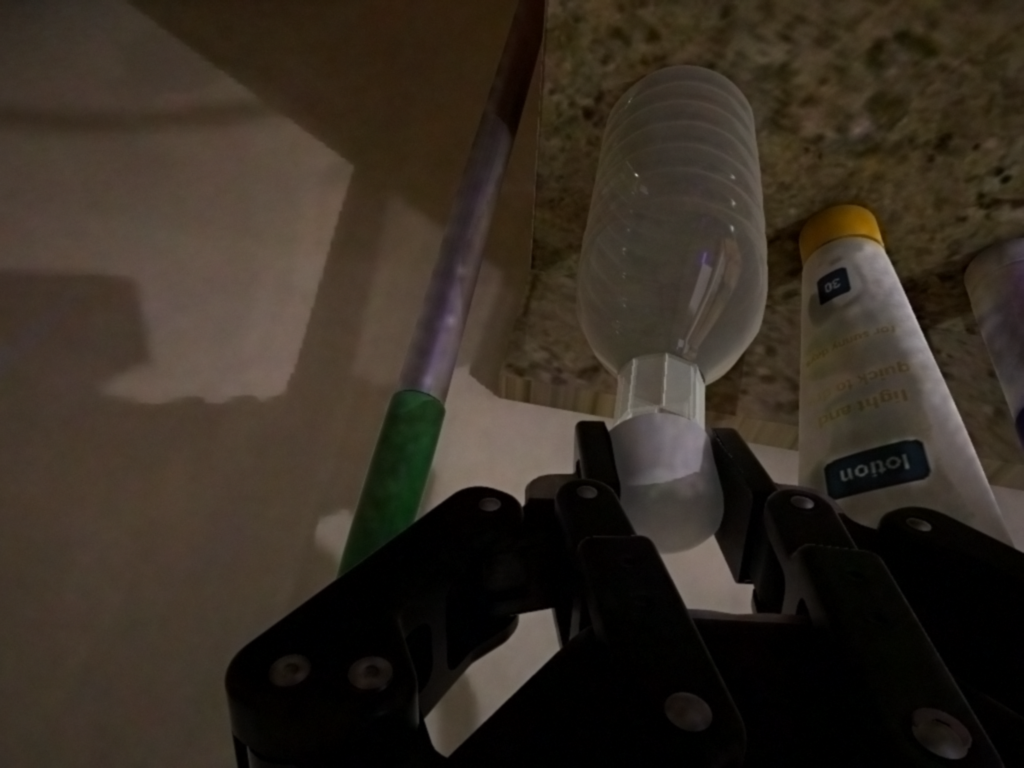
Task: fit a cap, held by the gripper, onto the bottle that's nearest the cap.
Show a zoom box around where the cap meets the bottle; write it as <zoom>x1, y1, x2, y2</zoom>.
<zoom>560, 350, 760, 550</zoom>
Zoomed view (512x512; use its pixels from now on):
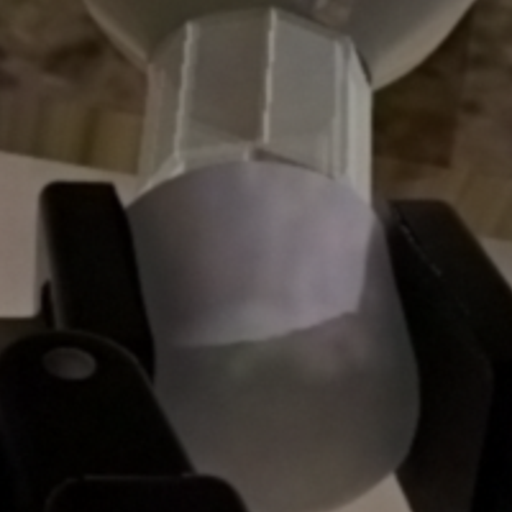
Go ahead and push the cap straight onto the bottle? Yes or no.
No. Tilt the cap's tail end 10° left and 10° farther from the camera, pivoting on its leading end. Then slide it straight on.
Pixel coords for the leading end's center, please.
(240, 267)
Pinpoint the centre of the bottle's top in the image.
(250, 213)
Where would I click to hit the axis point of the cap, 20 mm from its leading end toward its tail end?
(267, 424)
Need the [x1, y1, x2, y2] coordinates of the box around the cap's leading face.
[94, 158, 388, 366]
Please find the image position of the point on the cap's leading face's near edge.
(244, 157)
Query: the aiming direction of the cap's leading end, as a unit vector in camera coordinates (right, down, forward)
[0.05, -0.62, 0.79]
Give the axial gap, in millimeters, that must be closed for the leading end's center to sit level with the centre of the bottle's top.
6.5 mm
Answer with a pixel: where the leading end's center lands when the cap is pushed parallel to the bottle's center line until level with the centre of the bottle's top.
(244, 215)
